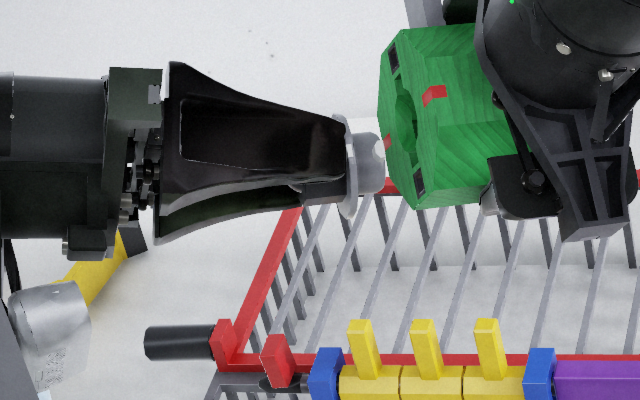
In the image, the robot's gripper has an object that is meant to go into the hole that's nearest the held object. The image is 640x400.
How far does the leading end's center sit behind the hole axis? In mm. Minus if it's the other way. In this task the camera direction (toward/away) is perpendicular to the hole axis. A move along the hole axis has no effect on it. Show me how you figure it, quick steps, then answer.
Leading end at (379, 161), hole at (406, 120)
Gap along the axis ≈ 14.7 mm
Pushed straight in, it lands at (414, 157)
Its miss has a component of 4.3 px toward the viewer
Scale that way ≈ 0.86 px/mm
Offset = 4.3 / 0.86 = 5.0 mm
So: -5.0
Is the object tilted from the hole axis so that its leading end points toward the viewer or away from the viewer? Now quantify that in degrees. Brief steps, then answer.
Leading end at (379, 161)
10 mm back along its center line: (354, 164)
If it were straight, that would be at (354, 164)
The difference has a component of 0.9 px away from the viewer
At about 0.79 px/mm, that's 0.9 / 0.79 = 1.1 mm
Its back end leans asin(1.1 / 10) = 6° that way, so its leading end points toward the viewer
So: toward, 6 deg
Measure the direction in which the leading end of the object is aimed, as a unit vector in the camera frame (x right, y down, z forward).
[0.98, -0.12, 0.18]
